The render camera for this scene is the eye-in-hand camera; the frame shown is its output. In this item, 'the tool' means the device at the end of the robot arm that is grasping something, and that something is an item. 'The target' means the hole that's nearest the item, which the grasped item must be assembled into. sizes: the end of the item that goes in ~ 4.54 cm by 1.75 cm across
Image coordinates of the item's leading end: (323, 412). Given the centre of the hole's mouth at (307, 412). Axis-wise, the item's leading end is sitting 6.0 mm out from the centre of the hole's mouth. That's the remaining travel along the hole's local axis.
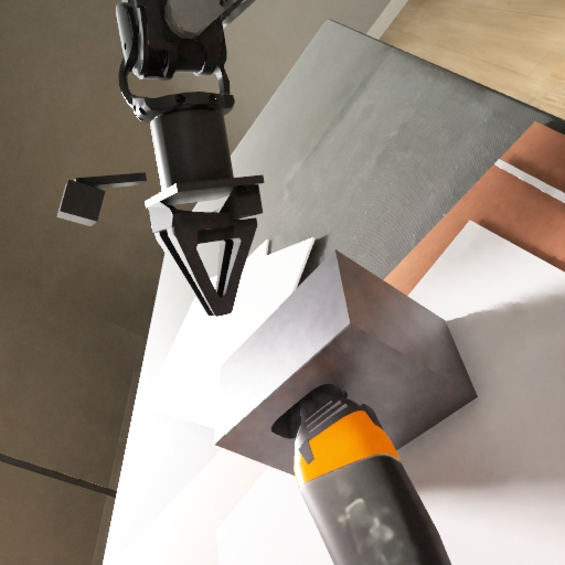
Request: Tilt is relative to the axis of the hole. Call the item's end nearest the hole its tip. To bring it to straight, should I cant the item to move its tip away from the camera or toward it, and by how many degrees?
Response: Tip toward the camera, 2°

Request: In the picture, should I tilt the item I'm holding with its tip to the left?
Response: No

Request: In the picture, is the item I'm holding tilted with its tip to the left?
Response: Yes
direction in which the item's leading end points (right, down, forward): [-0.24, -0.56, 0.79]

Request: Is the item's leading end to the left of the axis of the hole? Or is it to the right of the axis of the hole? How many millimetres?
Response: 8 mm right
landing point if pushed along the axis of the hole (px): (322, 402)

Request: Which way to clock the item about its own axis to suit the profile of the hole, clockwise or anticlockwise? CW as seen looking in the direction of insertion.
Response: anticlockwise

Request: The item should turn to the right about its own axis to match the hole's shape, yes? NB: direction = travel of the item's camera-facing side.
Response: no
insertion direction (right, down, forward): [-0.03, -0.62, 0.79]
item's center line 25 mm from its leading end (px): (341, 457)

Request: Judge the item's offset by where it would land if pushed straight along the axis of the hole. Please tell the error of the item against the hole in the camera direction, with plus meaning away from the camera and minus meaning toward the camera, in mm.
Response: -7 mm

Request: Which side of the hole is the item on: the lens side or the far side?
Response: the lens side

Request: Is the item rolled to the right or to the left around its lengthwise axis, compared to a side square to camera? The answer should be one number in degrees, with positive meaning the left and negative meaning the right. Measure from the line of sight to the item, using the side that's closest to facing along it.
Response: 27
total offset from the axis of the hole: 10 mm
